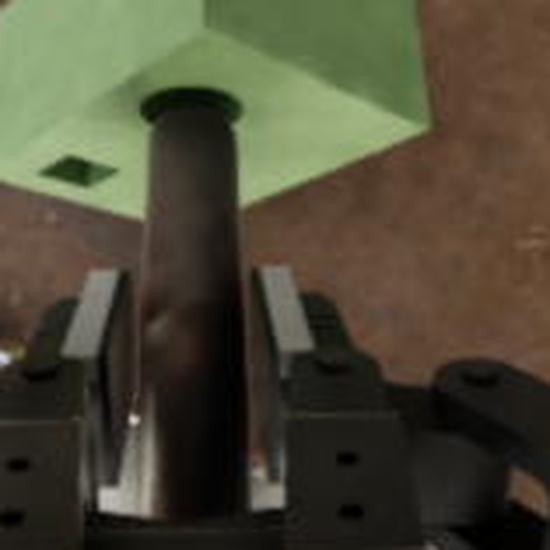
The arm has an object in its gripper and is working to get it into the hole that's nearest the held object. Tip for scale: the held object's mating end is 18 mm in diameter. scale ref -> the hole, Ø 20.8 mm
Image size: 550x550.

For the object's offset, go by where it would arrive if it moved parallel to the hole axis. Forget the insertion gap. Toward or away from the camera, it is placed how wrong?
Too far away from the camera
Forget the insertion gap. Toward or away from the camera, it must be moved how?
Toward the camera
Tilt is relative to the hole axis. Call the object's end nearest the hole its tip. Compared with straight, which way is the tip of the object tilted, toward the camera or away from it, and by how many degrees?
Away from the camera, 12°
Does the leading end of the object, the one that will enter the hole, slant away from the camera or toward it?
away
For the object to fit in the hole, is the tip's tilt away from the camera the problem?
Yes
